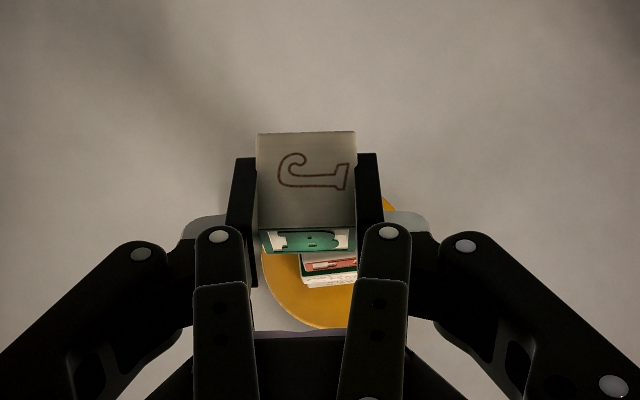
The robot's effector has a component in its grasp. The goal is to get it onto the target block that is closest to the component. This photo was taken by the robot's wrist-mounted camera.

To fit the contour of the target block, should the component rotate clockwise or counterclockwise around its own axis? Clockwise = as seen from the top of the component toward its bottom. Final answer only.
Counterclockwise
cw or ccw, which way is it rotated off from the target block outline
cw
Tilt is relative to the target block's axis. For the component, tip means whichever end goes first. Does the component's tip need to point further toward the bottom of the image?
No
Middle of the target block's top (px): (340, 215)
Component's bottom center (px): (310, 210)
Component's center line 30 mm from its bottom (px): (306, 178)
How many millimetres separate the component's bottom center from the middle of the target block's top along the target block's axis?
Hard to tell when looking along the axis: probably 0 to 16 mm. A look from the side would settle it.
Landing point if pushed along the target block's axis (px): (310, 214)
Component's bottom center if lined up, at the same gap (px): (341, 210)
